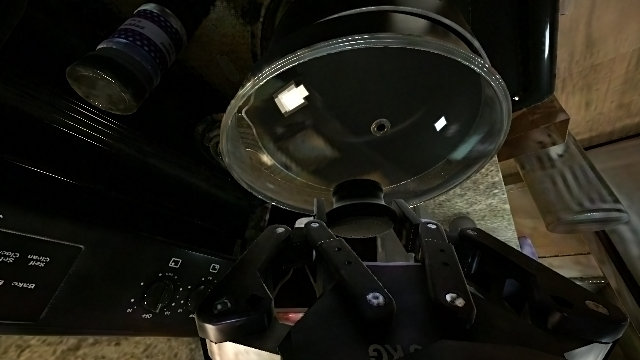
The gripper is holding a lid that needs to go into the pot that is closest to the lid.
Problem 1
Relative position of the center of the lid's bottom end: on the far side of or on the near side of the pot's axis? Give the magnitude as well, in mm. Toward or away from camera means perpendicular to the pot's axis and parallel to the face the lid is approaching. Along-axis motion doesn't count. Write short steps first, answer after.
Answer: Leading end at x=352, y=140, pot at x=361, y=136
Gap along the axis ≈ 12.0 mm
Pushed straight in, it lands at x=352, y=130
Its miss has a component of 6.0 px to the near side
Scale that way ≈ 0.77 px/mm
Offset = 6.0 / 0.77 = 7.8 mm
So: Near side, 7.8 mm

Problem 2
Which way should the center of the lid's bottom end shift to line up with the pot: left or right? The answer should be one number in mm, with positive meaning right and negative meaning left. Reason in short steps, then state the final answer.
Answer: Leading end at x=352, y=140, pot at x=361, y=136
Gap along the axis ≈ 12.0 mm
Pushed straight in, it lands at x=352, y=130
Its miss has a component of 9.4 px left
Scale that way ≈ 1.1 px/mm
Offset = 9.4 / 1.1 = 8.5 mm
So: 8.5

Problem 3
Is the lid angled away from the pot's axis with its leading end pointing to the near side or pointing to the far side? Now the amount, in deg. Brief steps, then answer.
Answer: Leading end at x=352, y=140
50 mm back along its center line: x=357, y=191
If it were straight, that would be at x=352, y=190
The difference has a component of 1.2 px to the far side
At about 0.66 px/mm, that's 1.2 / 0.66 = 1.8 mm
Its tail end leans asin(1.8 / 50) = 2° that way, so its leading end points to the near side
So: Near side, 2°
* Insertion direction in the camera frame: [0.07, -0.84, 0.54]
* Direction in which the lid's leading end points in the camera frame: [0.00, -0.86, 0.51]
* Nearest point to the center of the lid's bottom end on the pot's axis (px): x=362, y=146
